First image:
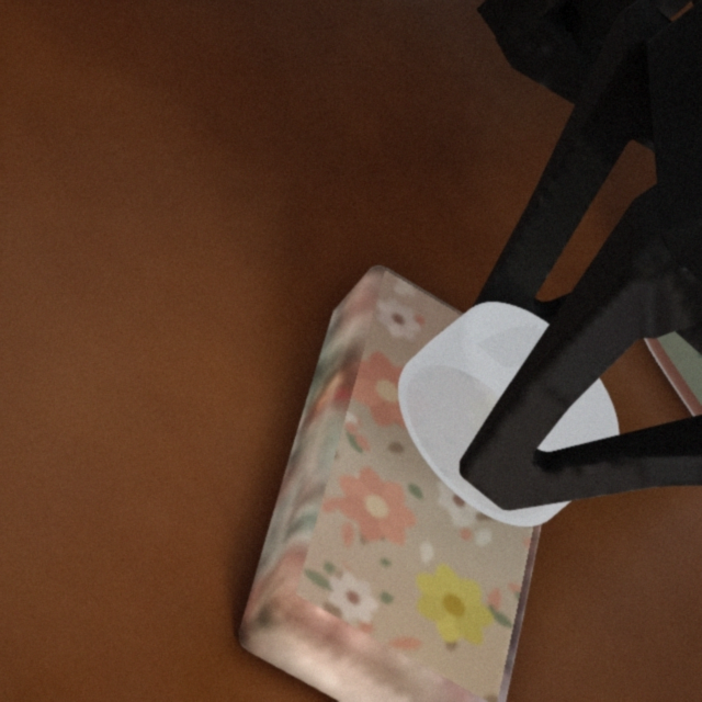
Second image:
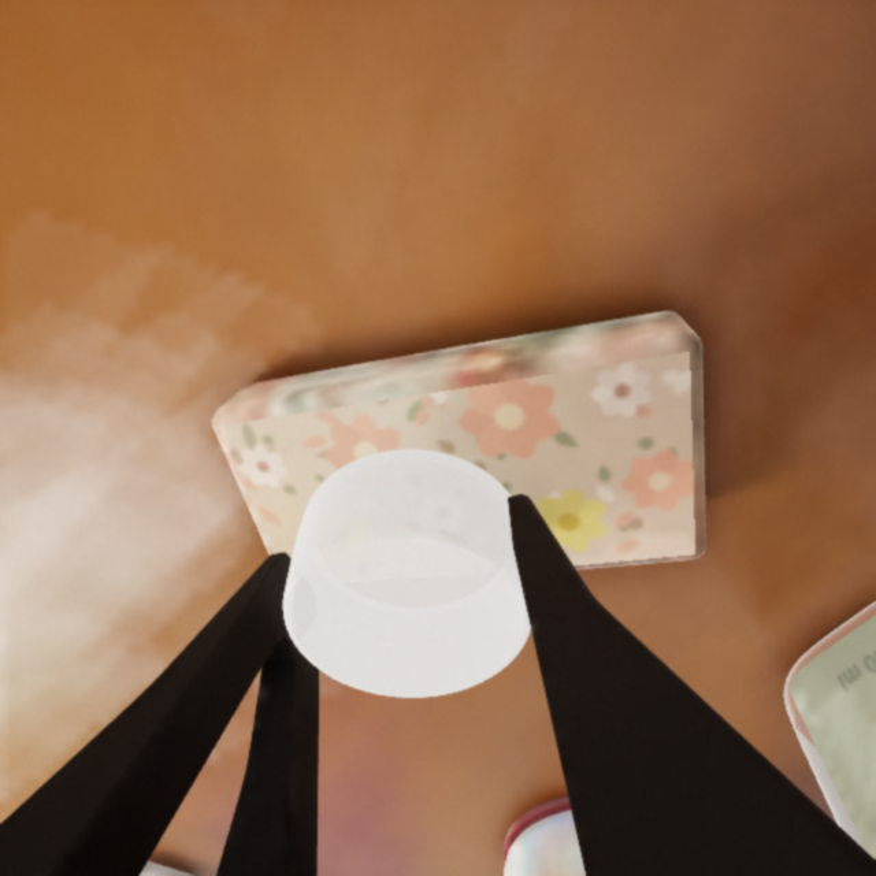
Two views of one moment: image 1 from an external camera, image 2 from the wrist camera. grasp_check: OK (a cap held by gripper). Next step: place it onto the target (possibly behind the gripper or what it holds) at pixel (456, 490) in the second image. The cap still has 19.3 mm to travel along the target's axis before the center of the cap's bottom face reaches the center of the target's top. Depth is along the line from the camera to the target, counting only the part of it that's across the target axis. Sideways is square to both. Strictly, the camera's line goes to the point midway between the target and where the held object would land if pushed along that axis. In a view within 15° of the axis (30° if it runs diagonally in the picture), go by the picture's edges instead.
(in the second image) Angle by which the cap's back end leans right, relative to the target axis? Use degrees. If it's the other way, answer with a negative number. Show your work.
Leading end at (413, 540)
20 mm back along its center line: (408, 621)
If it were straight, that would be at (392, 614)
The difference has a component of 16.9 px right
At about 5.96 px/mm, that's 16.9 / 5.96 = 2.8 mm
Its back end leans asin(2.8 / 20) = 8° that way, so its leading end points left
=> 8
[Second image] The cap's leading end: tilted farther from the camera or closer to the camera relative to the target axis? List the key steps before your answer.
Leading end at (413, 540)
20 mm back along its center line: (408, 621)
If it were straight, that would be at (392, 614)
The difference has a component of 4.0 px farther from the camera
At about 4.31 px/mm, that's 4.0 / 4.31 = 0.9 mm
Its back end leans asin(0.9 / 20) = 3° that way, so its leading end points closer to the camera
=> closer
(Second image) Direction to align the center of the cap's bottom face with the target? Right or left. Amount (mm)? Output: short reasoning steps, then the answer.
Leading end at (413, 540), target at (456, 490)
Gap along the axis ≈ 19.3 mm
Pushed straight on, it lands at (428, 488)
Its miss has a component of 28.3 px left
Scale that way ≈ 4.4 px/mm
Offset = 28.3 / 4.4 = 6.4 mm
=> right, 6.4 mm
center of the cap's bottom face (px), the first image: (479, 440)
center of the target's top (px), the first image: (440, 473)
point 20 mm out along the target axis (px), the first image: (491, 421)
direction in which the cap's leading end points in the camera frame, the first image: [-0.61, 0.59, 0.53]
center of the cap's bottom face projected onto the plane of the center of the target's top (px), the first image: (429, 490)
